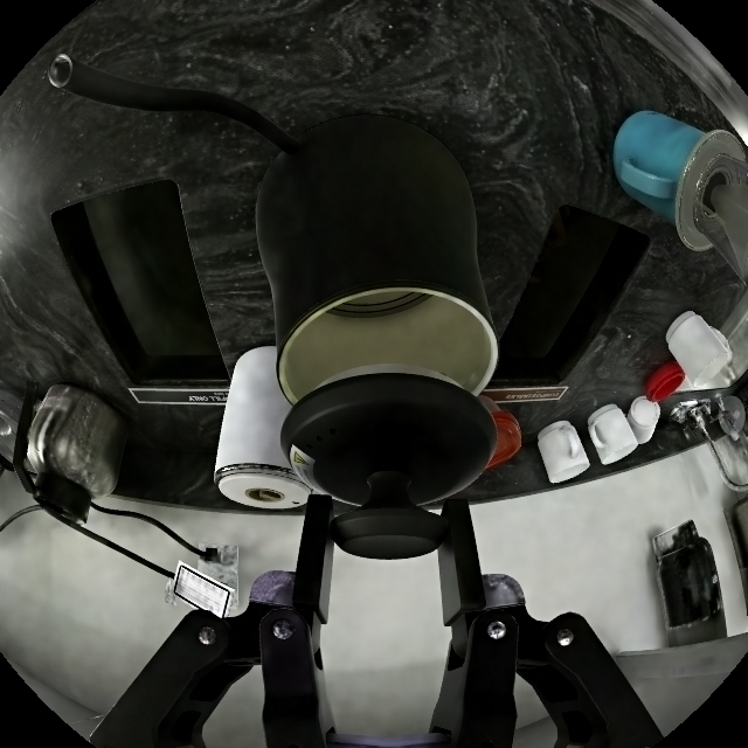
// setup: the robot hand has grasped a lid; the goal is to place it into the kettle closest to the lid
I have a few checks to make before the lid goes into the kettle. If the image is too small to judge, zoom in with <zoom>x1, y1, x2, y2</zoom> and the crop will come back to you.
<zoom>190, 170, 640, 620</zoom>
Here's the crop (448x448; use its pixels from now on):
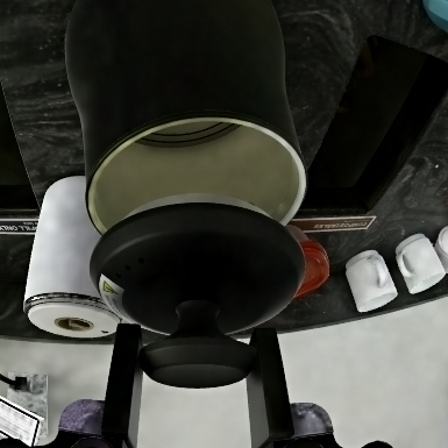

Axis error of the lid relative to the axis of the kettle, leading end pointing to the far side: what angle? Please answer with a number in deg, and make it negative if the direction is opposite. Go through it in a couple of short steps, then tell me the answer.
Leading end at (197, 258)
30 mm back along its center line: (197, 328)
If it were straight, that would be at (206, 331)
The difference has a component of 3.2 px to the near side
At about 0.83 px/mm, that's 3.2 / 0.83 = 3.9 mm
Its tail end leans asin(3.9 / 30) = 7° that way, so its leading end points to the far side
Answer: 7

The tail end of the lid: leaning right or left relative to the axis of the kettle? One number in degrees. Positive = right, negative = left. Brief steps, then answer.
Leading end at (197, 258)
30 mm back along its center line: (197, 328)
If it were straight, that would be at (206, 331)
The difference has a component of 8.2 px left
At about 2.93 px/mm, that's 8.2 / 2.93 = 2.8 mm
Its tail end leans asin(2.8 / 30) = 5° that way, so its leading end points right
Answer: -5

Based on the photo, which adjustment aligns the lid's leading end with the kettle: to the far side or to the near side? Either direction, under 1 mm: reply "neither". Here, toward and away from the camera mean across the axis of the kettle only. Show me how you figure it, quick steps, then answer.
Leading end at (197, 258), kettle at (199, 209)
Gap along the axis ≈ 9.1 mm
Pushed straight in, it lands at (194, 239)
Its miss has a component of 29.1 px to the far side
Scale that way ≈ 1.52 px/mm
Offset = 29.1 / 1.52 = 19.1 mm
Answer: near side
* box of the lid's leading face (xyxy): [109, 192, 284, 301]
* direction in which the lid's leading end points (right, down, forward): [0.02, -0.68, 0.73]
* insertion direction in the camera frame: [-0.08, -0.76, 0.64]
